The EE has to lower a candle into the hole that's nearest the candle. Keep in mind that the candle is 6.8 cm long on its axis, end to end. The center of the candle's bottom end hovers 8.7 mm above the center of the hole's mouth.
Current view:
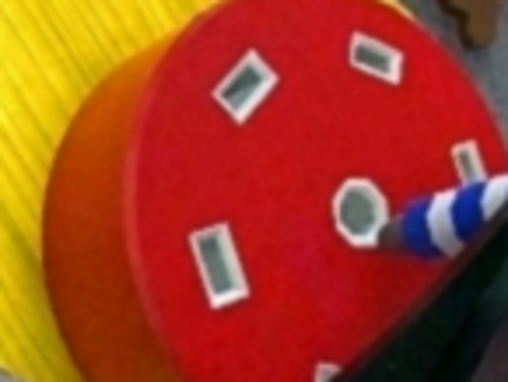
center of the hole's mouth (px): (361, 213)
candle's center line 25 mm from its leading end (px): (474, 218)
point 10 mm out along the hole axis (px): (392, 204)
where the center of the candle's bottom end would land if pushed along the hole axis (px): (359, 246)
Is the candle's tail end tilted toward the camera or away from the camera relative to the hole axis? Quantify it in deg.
0°
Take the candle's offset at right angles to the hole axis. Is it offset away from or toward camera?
Toward
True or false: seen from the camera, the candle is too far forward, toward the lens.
True
